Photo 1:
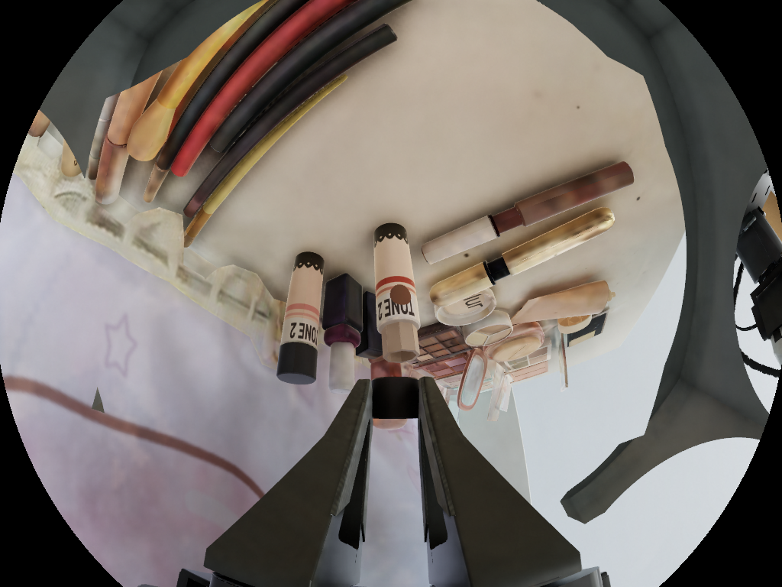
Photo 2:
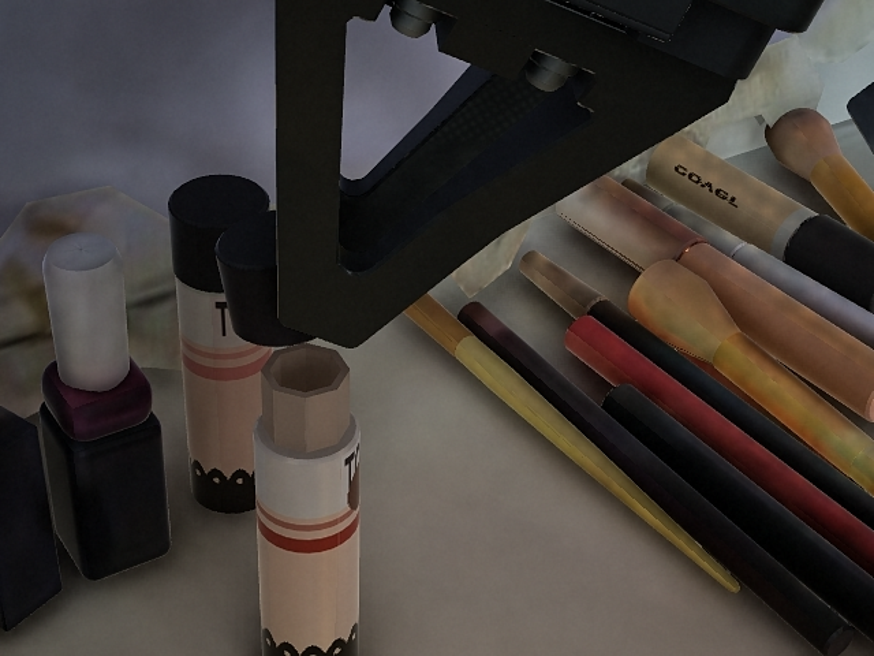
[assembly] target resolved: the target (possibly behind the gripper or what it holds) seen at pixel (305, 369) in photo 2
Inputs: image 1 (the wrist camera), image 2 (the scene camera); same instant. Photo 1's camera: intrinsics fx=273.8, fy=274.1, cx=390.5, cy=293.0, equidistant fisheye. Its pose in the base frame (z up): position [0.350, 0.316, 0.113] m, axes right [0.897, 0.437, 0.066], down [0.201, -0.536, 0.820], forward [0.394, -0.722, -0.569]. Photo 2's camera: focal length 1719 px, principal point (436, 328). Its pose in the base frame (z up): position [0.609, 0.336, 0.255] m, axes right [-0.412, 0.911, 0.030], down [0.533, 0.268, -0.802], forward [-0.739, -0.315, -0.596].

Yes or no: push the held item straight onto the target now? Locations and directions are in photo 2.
No. Tilt the held item's rear end 8.8° right and 4.2° towards the camera, pivoting on its leading end. Move the held item 2.6 mm right and 3.2 mm towards the camera. Then guide it straight on.
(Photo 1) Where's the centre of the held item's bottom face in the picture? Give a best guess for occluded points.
(395, 379)
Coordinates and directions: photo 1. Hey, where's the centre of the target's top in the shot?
(401, 356)
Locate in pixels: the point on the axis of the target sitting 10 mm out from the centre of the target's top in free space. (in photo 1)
(403, 379)
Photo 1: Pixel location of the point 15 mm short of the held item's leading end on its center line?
(395, 416)
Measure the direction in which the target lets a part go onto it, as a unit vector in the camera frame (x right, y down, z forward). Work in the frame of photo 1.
[-0.07, -0.82, 0.57]
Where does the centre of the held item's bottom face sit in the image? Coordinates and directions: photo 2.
(289, 317)
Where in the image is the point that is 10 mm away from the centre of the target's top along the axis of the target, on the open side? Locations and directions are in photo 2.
(304, 323)
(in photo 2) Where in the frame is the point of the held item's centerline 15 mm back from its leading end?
(273, 241)
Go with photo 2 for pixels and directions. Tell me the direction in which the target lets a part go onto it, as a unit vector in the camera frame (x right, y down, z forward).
[-0.03, 0.80, 0.60]
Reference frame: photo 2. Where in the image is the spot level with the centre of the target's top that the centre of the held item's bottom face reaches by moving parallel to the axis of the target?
(290, 358)
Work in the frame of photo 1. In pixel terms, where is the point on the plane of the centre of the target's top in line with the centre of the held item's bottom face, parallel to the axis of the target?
(393, 359)
